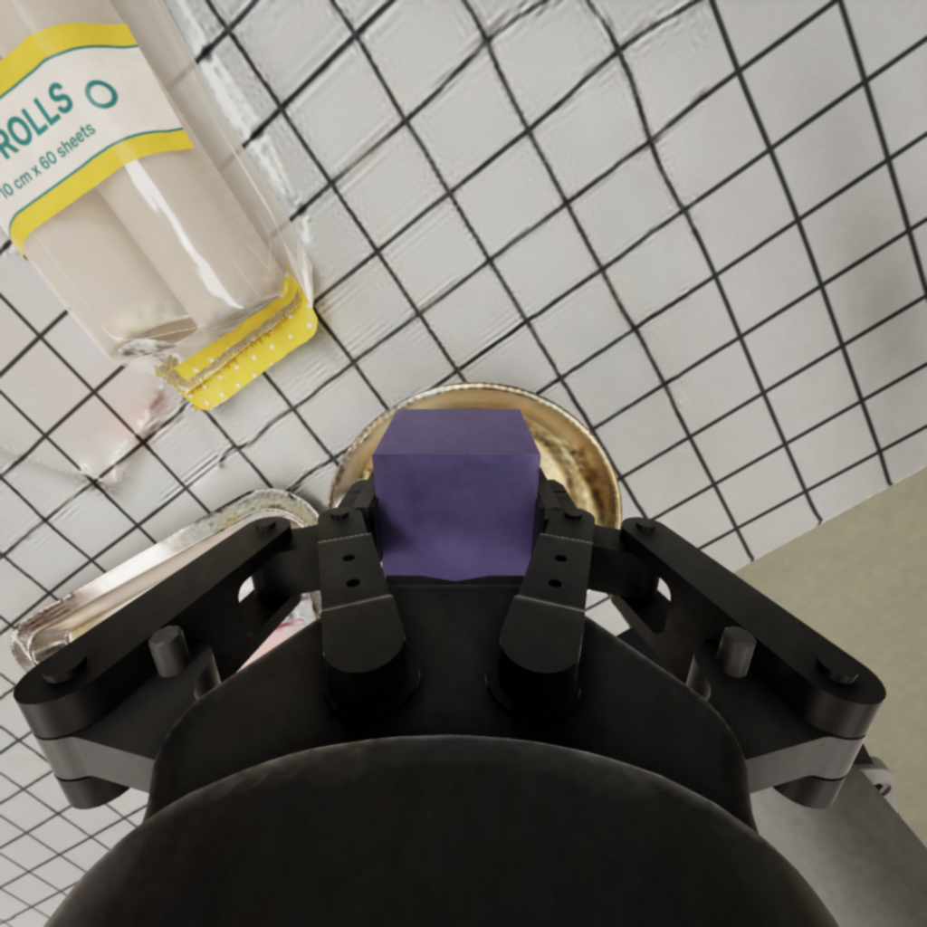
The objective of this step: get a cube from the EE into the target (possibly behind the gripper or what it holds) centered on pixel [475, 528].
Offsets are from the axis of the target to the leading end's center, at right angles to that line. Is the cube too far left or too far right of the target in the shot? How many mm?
Left, 7.7 mm
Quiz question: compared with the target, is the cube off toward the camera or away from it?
Toward it
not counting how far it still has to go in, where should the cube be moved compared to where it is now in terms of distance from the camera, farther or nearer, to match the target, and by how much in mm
farther, 35.2 mm
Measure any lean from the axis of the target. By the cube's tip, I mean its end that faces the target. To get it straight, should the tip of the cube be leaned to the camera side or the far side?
Lean it 4° to the far side.
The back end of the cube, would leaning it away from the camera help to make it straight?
No
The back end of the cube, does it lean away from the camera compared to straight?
Yes
